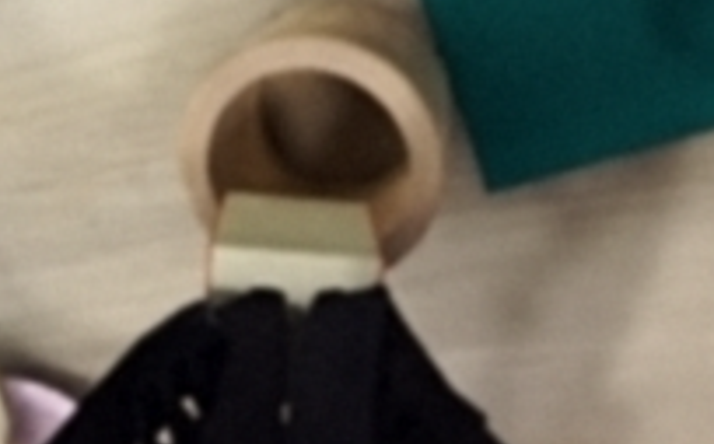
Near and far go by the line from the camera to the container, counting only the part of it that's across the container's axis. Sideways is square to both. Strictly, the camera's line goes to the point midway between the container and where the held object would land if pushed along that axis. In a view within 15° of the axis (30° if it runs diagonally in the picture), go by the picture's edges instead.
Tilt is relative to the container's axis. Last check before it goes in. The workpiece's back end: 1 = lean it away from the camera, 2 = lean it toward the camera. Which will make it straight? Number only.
1

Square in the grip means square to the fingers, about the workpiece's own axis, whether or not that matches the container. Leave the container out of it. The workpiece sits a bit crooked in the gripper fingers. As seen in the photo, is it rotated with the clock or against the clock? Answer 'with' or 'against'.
with

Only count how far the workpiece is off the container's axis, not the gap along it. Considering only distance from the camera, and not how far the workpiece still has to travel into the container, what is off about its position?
It is too far from the camera

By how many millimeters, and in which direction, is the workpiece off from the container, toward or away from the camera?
15 mm away from the camera

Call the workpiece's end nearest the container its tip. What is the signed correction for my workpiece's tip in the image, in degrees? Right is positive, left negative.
9°

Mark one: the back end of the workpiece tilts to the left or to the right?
right
